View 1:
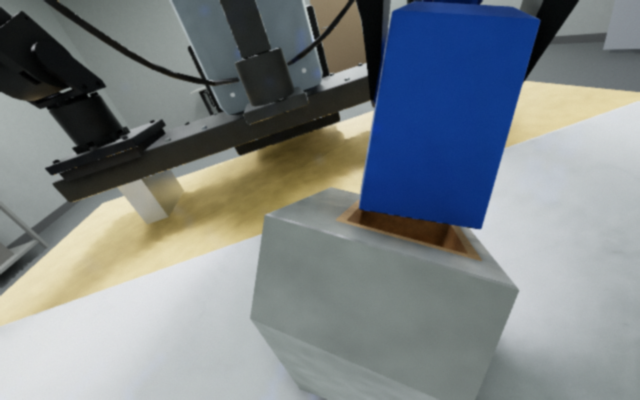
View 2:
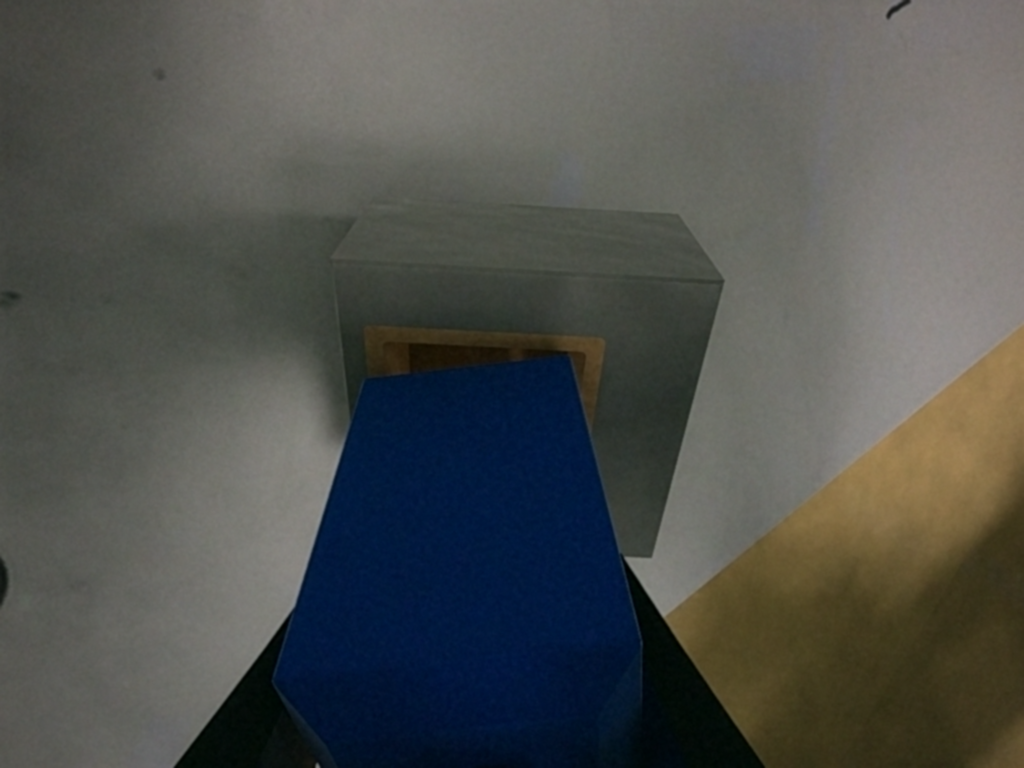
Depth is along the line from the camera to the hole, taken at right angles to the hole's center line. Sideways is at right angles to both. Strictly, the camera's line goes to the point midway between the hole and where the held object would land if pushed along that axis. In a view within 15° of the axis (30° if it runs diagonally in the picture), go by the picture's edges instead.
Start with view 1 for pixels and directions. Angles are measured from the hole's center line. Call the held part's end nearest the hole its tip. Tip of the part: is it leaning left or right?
Right.
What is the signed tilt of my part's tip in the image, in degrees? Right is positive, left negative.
3°
